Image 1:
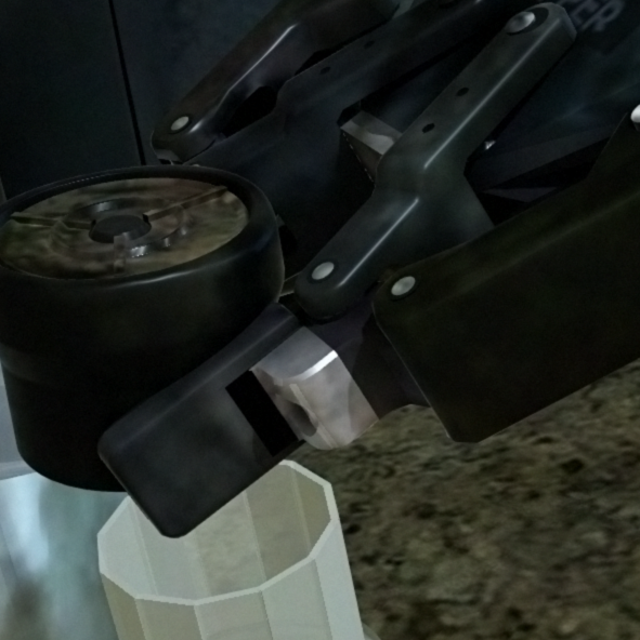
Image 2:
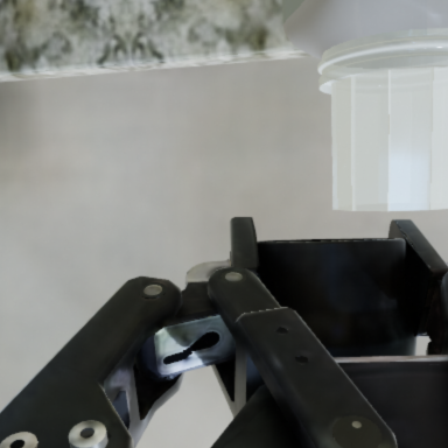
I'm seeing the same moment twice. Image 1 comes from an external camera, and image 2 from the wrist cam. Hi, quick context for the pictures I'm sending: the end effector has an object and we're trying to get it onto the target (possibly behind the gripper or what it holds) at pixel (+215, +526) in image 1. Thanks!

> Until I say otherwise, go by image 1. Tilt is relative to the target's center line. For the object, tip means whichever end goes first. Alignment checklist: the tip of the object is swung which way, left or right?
left
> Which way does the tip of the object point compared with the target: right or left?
Left
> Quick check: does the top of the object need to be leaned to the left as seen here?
Yes.
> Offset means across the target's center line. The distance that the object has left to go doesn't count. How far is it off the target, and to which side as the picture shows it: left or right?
6 mm to the left
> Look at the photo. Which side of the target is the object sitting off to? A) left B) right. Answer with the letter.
A
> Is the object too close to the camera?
No.
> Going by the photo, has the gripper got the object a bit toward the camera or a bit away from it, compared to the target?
A bit away from the camera, 22 mm.
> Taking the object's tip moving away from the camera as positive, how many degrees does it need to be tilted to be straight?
2.2°
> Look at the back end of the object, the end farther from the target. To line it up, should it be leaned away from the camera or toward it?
Toward it
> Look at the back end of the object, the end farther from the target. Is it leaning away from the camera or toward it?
Away
